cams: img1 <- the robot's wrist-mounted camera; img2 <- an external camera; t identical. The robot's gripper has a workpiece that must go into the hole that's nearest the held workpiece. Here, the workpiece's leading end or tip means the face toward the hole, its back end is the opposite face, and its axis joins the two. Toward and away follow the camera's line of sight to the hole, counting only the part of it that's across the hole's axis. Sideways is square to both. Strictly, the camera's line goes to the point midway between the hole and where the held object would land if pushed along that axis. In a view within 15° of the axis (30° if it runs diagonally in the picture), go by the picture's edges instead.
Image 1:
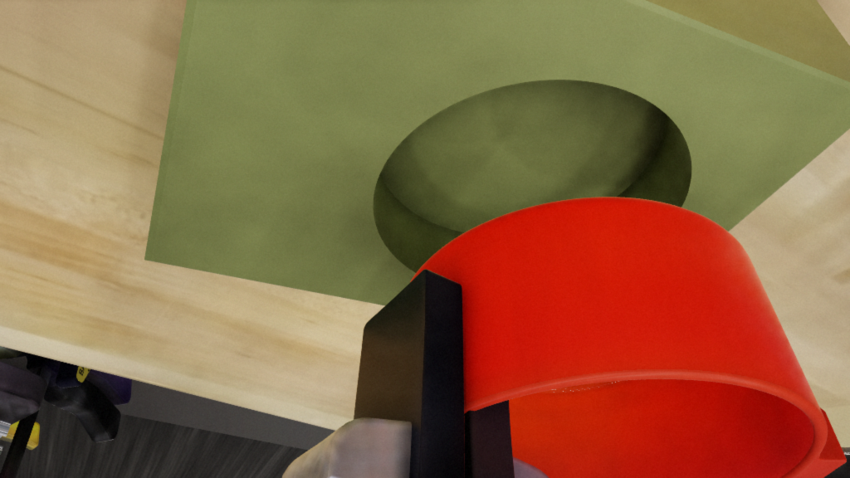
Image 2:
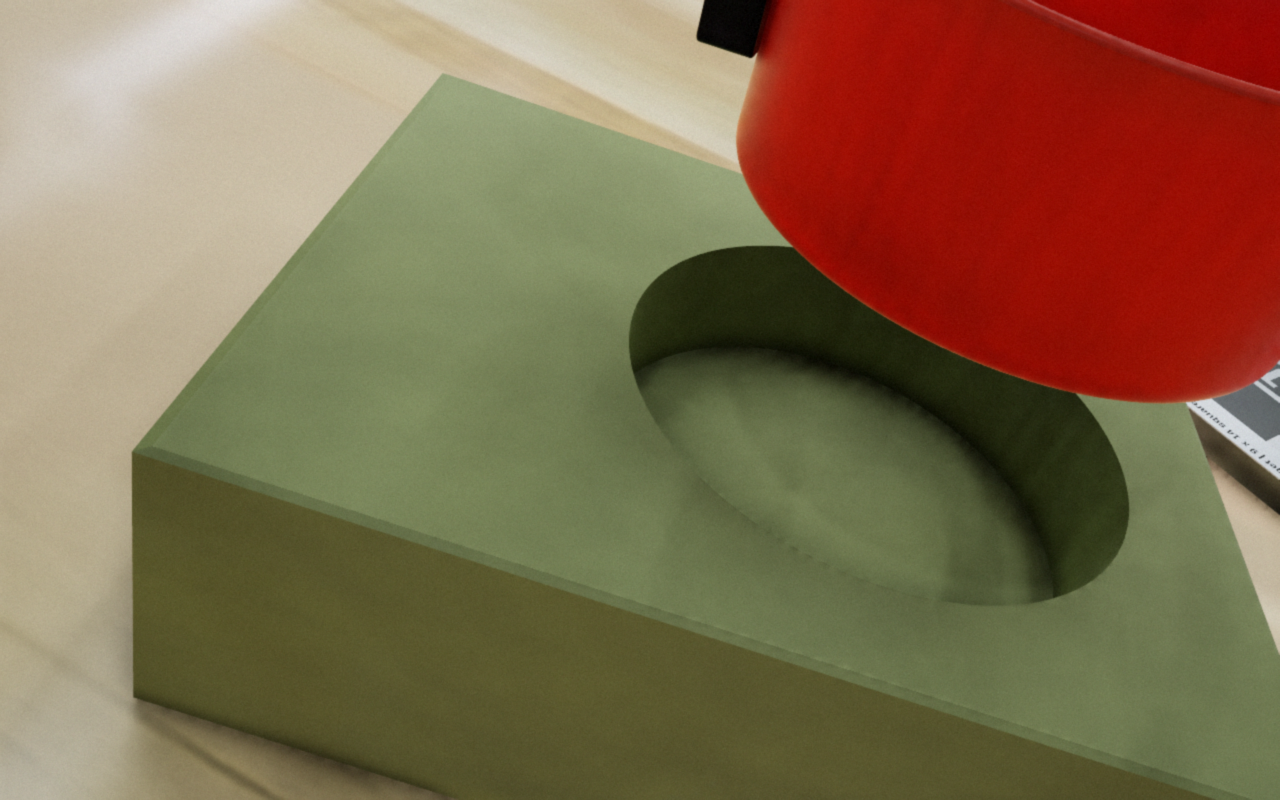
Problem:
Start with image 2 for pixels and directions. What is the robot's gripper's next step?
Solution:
Shift the workpiece 2.7 mm left and 3.1 mm to the near side. Then push it straight in.
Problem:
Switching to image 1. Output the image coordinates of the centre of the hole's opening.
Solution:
x=529, y=206
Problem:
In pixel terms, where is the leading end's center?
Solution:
x=568, y=306
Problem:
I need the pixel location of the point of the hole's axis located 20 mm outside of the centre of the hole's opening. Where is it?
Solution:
x=542, y=276
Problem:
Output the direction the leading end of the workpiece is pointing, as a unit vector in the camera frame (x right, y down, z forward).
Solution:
[-0.02, -0.77, 0.63]
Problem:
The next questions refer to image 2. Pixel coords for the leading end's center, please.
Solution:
x=996, y=228
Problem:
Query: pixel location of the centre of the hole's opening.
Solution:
x=881, y=397
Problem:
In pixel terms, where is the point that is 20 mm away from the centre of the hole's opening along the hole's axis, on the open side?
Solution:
x=943, y=281
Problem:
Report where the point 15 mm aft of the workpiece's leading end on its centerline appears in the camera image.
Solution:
x=1052, y=121
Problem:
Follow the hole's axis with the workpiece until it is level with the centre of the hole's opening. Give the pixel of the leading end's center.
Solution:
x=904, y=395
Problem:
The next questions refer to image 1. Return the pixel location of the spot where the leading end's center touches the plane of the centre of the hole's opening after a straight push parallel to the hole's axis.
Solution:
x=547, y=204
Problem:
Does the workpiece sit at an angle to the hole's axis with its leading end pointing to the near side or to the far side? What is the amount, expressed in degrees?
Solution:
0.8 degrees to the far side
